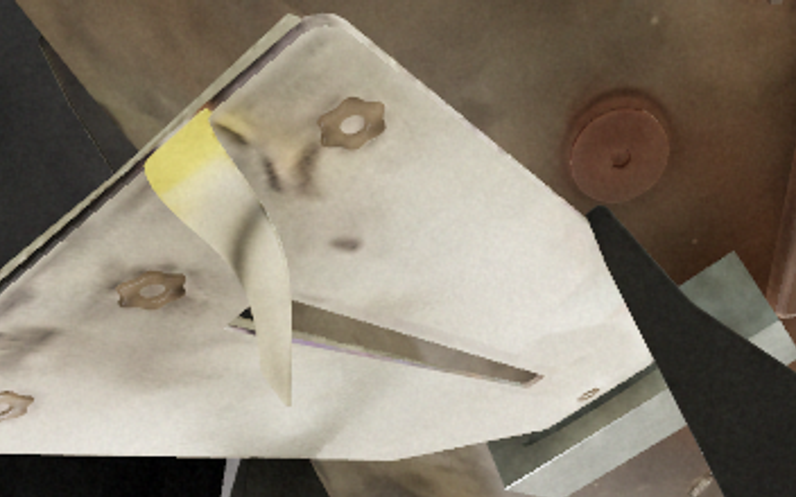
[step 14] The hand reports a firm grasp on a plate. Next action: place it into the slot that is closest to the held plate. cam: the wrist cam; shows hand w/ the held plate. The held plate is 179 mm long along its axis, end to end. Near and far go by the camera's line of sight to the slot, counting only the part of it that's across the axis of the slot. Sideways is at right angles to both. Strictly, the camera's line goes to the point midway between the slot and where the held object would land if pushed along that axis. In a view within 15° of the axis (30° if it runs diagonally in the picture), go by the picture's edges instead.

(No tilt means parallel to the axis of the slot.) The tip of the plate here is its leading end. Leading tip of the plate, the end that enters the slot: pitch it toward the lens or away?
Toward the lens
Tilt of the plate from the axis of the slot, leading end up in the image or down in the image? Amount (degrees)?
up, 6°
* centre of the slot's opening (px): [603, 397]
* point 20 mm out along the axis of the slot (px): [576, 382]
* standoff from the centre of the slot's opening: 2 mm
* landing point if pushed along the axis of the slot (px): [603, 395]
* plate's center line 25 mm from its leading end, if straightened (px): [565, 374]
